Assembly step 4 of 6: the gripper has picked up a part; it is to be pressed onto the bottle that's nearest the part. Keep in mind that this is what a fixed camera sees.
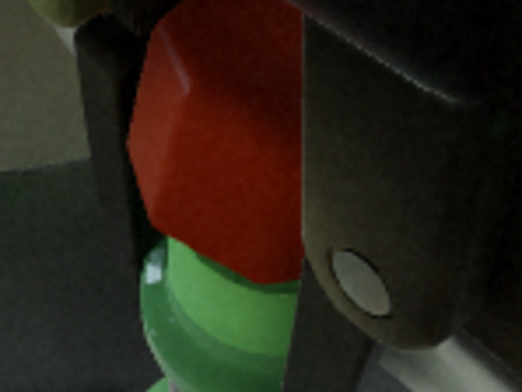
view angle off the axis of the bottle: 35.1 degrees
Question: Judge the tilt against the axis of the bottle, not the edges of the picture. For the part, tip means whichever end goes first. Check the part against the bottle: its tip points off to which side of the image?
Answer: Left
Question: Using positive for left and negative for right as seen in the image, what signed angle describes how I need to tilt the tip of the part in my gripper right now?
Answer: -10.2°
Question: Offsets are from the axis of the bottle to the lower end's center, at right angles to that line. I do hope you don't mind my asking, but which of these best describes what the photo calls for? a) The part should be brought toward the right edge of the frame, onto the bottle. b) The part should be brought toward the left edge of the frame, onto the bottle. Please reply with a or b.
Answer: a
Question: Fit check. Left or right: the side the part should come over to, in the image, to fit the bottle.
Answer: Right
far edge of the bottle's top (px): (300, 93)
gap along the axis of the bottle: 4 mm
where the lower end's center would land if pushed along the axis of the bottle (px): (268, 198)
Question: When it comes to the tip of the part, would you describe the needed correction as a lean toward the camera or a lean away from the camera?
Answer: Away
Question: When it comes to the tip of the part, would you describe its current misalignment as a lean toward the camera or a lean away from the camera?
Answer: Toward
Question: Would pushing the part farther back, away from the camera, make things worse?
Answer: No
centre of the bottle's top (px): (293, 187)
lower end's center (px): (270, 173)
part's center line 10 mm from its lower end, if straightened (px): (275, 97)
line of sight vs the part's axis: 48.6 degrees
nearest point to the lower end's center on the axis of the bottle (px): (295, 162)
